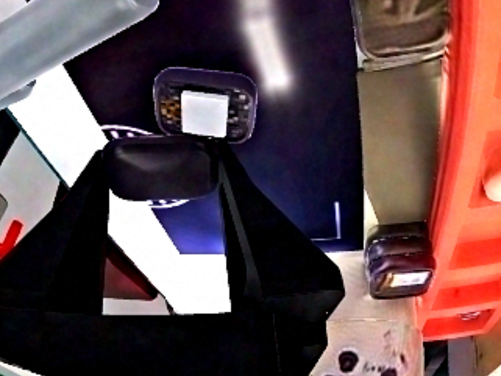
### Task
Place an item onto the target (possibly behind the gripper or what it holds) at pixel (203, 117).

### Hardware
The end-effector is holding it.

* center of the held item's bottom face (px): (161, 167)
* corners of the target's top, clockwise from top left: (180, 94), (228, 100), (225, 139), (181, 133)
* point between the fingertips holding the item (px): (161, 155)
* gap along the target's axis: 35.4 mm
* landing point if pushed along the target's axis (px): (181, 102)
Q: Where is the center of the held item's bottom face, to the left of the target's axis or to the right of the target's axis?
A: left
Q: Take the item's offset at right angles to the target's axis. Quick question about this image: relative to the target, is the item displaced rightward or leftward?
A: It's displaced leftward.
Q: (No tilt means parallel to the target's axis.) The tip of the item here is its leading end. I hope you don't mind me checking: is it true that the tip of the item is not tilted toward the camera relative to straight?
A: Yes
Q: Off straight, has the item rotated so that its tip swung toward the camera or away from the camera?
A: Away from the camera
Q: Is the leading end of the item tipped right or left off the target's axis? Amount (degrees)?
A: left, 13°
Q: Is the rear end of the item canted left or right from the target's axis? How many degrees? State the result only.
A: right, 13°
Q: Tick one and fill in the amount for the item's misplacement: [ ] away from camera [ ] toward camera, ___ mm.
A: Toward camera, 5.6 mm
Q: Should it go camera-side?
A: No.
